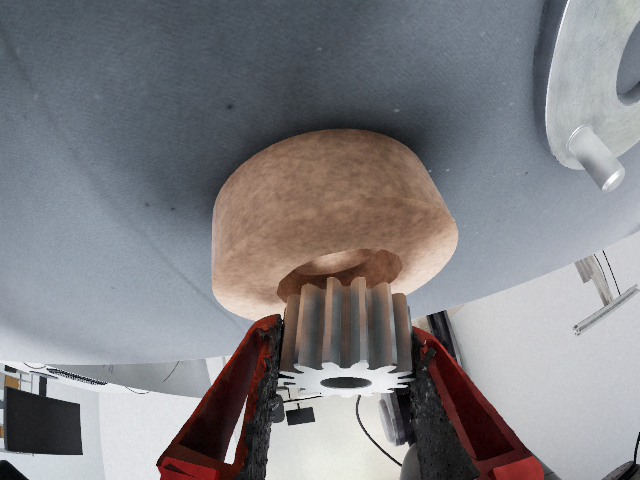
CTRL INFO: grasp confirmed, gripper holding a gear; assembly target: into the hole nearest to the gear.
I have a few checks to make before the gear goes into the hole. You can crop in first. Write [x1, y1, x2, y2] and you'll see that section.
[250, 200, 500, 450]
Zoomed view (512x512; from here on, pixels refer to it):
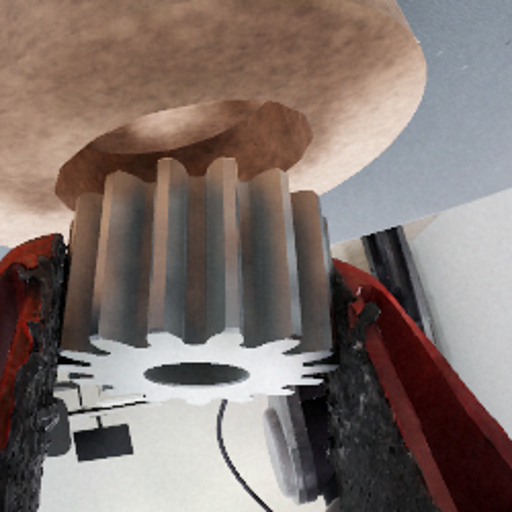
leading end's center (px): (198,228)
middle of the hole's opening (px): (186,171)
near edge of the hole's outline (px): (171,108)
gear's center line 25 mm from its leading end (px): (196,373)
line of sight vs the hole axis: 67 deg
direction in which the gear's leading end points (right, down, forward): [0.06, -0.73, 0.68]
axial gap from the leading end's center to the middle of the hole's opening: 9.6 mm
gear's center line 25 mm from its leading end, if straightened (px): (234,374)
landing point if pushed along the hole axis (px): (186,176)
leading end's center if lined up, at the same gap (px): (199,223)
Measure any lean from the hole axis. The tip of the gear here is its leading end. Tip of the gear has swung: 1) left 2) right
2
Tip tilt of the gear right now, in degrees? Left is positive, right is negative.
-12°
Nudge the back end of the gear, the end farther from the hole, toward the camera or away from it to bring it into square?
Away from it
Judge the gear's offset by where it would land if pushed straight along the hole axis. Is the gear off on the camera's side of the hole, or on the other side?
the other side
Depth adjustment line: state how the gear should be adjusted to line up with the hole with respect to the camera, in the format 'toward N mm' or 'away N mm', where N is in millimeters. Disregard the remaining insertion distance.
toward 2.4 mm
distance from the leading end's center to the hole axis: 2.4 mm
